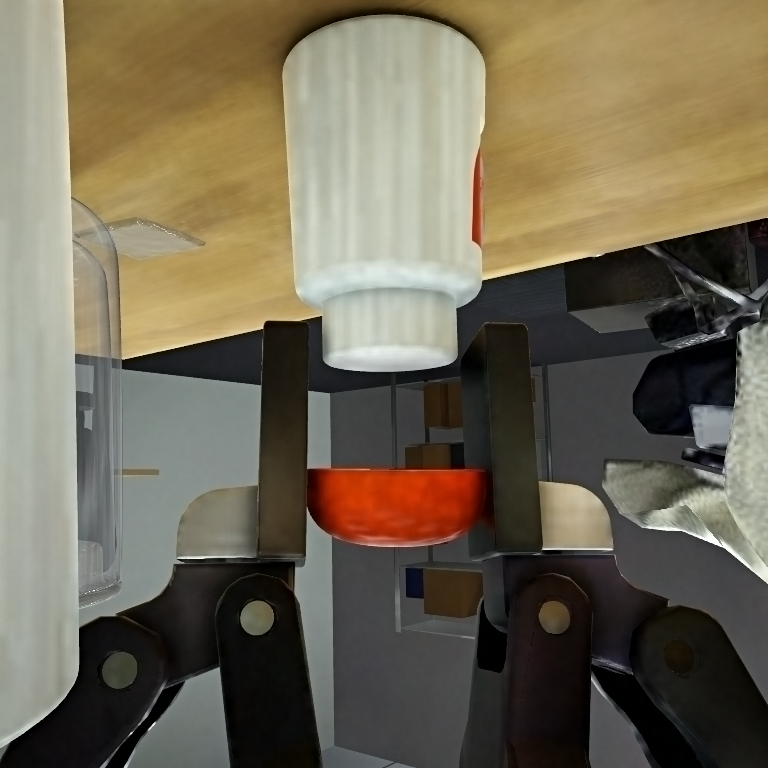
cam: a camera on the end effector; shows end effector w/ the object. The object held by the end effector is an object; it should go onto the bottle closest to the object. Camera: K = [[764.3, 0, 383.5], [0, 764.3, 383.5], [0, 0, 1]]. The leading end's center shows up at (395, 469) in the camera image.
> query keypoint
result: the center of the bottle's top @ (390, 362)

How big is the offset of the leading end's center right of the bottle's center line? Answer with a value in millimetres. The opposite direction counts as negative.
0.4
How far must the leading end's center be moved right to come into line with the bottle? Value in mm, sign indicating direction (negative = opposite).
-0.4
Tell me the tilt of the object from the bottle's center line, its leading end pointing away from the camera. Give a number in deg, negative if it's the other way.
-2
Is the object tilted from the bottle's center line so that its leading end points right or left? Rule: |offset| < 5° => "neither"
neither
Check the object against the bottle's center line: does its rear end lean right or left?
left
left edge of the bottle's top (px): (322, 364)
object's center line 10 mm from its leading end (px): (395, 531)
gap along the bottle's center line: 17.2 mm
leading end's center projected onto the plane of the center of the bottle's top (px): (393, 365)
